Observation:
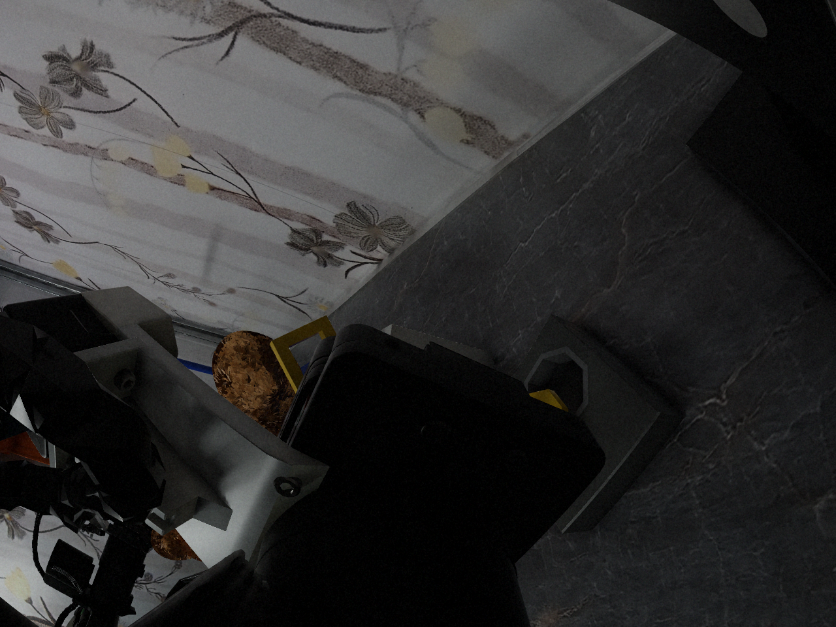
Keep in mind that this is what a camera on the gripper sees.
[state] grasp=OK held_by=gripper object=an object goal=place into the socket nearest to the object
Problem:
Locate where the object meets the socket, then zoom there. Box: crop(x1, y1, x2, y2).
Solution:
crop(410, 260, 710, 560)
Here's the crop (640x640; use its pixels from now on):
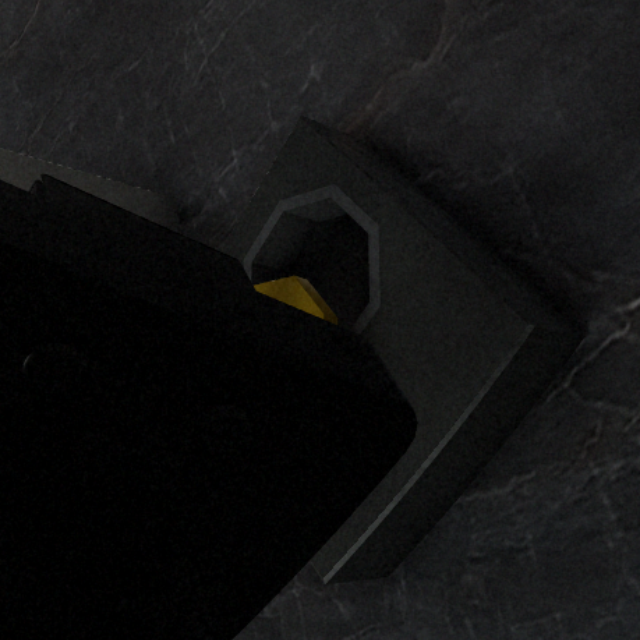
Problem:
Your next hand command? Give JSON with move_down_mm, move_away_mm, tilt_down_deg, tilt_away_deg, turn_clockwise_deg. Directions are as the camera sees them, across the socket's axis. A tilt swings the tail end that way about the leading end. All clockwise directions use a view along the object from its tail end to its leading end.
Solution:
{"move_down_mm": -20.4, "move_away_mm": 1.6, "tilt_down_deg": 5, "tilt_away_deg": -4, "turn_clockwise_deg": 0}
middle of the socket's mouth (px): (306, 280)
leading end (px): (278, 360)
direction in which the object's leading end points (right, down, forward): [0.86, 0.35, 0.36]
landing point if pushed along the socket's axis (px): (294, 362)
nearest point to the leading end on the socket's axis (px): (290, 277)
